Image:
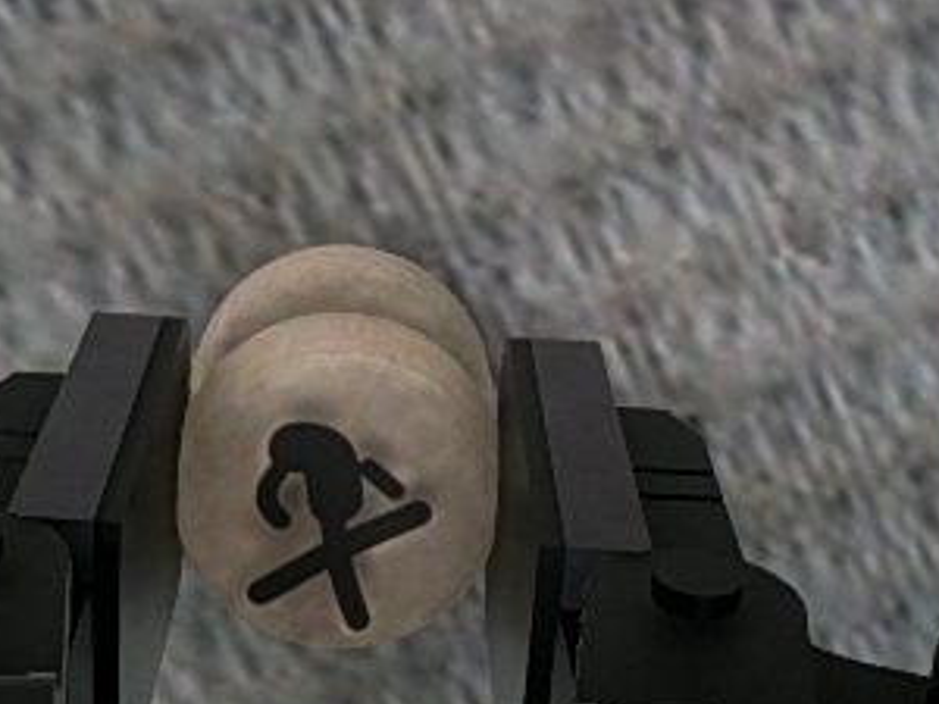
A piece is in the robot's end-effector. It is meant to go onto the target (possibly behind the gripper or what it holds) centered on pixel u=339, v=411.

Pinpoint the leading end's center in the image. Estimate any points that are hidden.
[341, 451]
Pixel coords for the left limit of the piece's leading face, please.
[186, 439]
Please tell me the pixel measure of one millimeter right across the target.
12.2
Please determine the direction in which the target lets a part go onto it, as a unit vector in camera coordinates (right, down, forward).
[-0.02, -0.26, 0.97]
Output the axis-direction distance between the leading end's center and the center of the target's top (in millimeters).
10.3
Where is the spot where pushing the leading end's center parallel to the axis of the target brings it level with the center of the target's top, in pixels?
[344, 415]
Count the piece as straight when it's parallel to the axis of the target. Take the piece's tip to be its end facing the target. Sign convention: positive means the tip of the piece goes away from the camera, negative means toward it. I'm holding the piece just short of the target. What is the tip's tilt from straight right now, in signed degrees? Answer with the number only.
-7
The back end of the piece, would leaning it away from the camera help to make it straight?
No
